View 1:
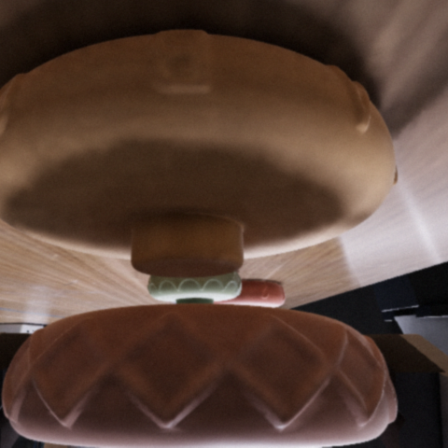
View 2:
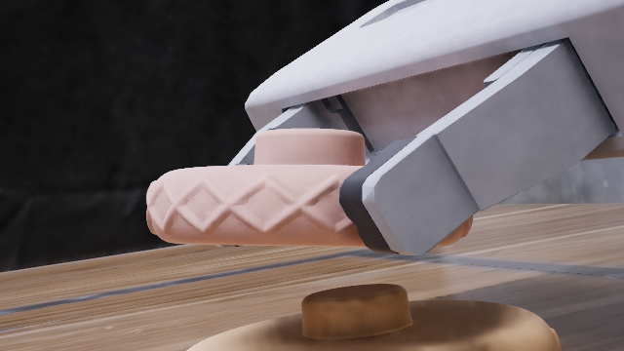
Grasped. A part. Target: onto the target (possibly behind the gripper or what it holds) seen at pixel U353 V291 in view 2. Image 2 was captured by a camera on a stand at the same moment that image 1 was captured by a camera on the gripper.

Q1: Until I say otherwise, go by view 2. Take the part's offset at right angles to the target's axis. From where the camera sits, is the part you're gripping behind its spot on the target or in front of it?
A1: In front
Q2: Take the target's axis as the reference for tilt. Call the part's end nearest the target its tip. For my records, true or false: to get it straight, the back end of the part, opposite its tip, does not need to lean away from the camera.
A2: True
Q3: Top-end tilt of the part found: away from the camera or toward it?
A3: The top end is tilted 4.6° away from the camera.
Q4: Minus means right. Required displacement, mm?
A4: -9.2 mm
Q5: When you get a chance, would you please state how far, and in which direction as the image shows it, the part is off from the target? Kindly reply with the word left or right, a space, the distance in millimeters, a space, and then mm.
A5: left 9.2 mm
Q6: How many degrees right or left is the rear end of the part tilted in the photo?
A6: 7.3° right.
